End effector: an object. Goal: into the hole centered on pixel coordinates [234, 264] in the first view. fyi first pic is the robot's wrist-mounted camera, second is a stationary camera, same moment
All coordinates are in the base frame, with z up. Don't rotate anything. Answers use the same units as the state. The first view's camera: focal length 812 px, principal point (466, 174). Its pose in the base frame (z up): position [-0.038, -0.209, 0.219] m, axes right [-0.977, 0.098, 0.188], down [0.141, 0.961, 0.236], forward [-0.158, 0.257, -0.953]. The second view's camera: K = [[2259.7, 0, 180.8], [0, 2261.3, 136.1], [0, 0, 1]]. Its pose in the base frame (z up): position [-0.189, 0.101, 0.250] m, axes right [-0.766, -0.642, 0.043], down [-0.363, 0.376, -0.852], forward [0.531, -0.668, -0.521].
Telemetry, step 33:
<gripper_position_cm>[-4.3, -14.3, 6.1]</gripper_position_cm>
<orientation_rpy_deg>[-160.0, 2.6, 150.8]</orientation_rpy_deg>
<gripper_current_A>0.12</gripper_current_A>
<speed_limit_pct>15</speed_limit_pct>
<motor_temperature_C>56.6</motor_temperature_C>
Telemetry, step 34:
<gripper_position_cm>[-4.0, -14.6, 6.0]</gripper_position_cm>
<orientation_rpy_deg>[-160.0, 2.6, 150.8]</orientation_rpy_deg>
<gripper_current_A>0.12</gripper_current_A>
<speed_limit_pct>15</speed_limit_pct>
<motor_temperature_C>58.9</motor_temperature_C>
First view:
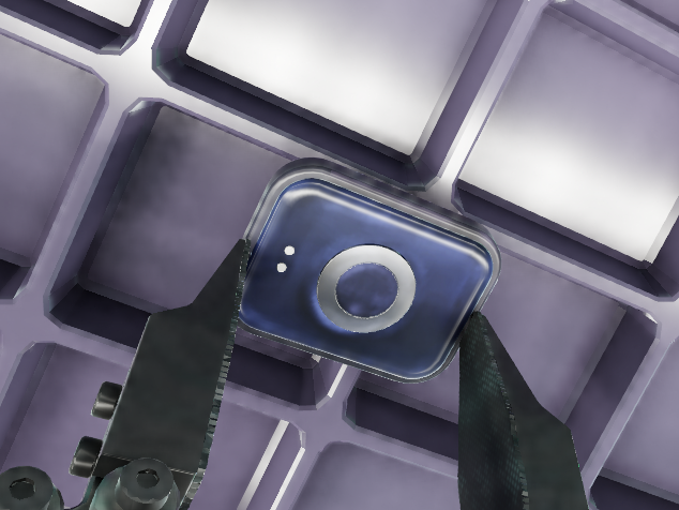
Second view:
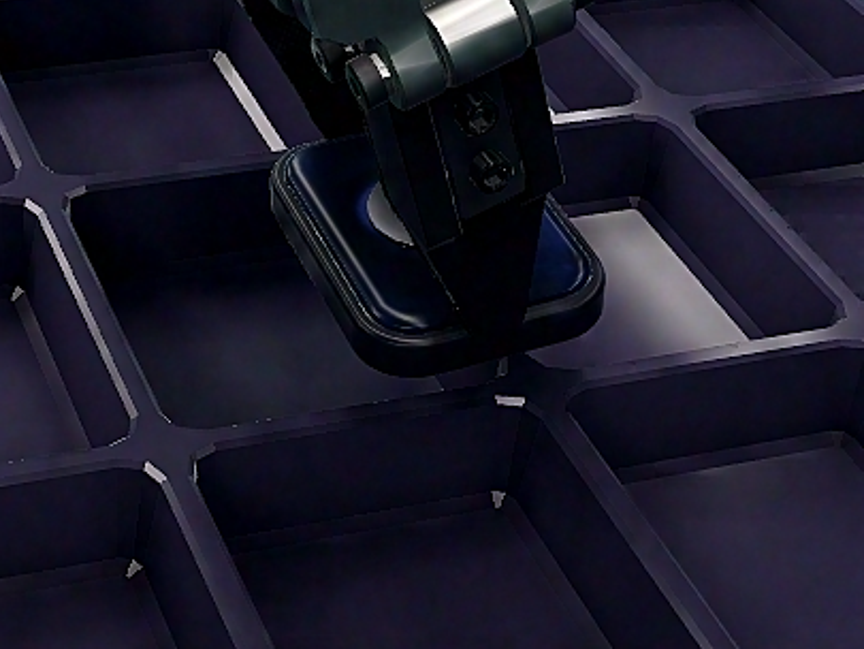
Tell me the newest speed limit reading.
15%
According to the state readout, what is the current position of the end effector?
[-4.0, -14.6, 6.0]
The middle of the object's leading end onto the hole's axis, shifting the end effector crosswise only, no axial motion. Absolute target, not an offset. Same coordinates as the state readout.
[-1.1, -14.5, 6.0]
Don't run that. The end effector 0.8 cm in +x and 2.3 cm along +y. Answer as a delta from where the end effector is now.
[0.8, 2.3, 0.0]
